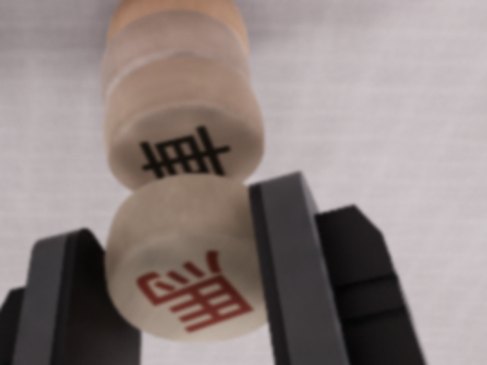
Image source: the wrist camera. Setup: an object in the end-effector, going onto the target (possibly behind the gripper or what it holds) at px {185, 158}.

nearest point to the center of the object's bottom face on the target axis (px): (193, 220)
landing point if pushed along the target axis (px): (187, 168)

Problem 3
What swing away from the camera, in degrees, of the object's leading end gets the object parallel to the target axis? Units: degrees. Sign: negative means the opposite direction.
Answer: -8

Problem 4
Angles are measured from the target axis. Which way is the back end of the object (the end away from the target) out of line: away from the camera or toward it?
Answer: Toward it

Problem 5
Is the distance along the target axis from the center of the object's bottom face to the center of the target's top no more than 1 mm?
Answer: no
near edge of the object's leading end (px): (187, 169)

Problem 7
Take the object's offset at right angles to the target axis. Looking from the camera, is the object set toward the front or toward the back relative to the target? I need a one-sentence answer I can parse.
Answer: It is set toward the back.

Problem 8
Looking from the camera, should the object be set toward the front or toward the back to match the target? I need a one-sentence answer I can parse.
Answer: It should be set toward the front.
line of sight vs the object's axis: 50°
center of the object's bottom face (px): (194, 230)
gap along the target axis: 10.9 mm
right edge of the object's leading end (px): (280, 225)
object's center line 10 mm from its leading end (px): (197, 289)

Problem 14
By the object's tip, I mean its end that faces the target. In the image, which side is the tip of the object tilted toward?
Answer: Right

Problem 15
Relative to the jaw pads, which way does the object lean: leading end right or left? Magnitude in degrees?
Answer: 0°
